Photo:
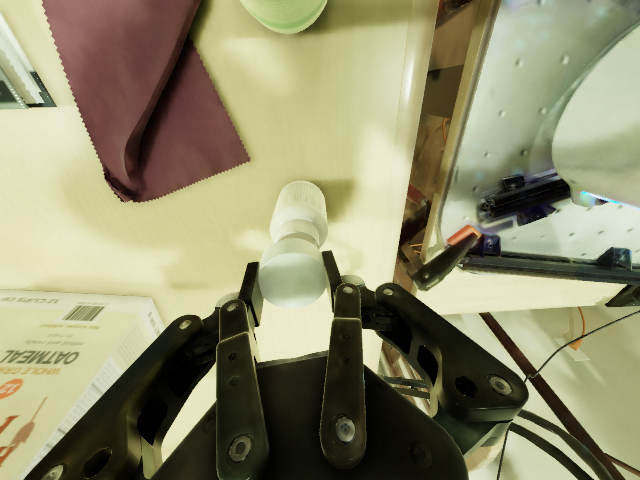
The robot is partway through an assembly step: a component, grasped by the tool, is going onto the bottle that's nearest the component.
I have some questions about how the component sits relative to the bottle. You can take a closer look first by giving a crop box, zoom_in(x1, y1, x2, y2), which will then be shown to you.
zoom_in(260, 210, 360, 310)
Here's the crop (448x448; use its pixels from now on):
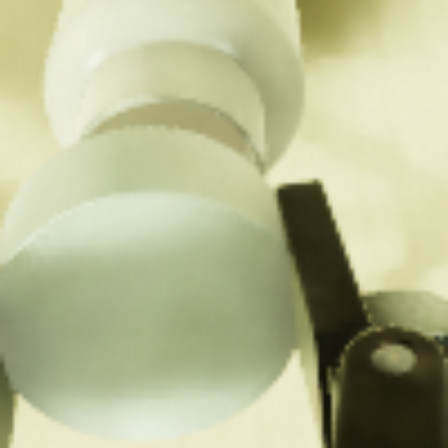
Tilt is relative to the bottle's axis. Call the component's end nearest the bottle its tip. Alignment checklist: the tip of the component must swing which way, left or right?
right
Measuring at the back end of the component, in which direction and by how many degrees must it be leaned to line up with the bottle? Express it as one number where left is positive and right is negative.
+5.5°
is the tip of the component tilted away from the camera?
yes
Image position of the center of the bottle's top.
[167, 179]
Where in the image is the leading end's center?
[146, 252]
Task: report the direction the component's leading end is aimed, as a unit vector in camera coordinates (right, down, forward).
[-0.14, -0.47, 0.87]
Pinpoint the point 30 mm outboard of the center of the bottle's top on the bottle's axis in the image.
[155, 302]
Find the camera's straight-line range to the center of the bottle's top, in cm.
16.9 cm
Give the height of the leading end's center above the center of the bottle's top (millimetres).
18.7 mm
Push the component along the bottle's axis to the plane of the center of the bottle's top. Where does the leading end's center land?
[154, 180]
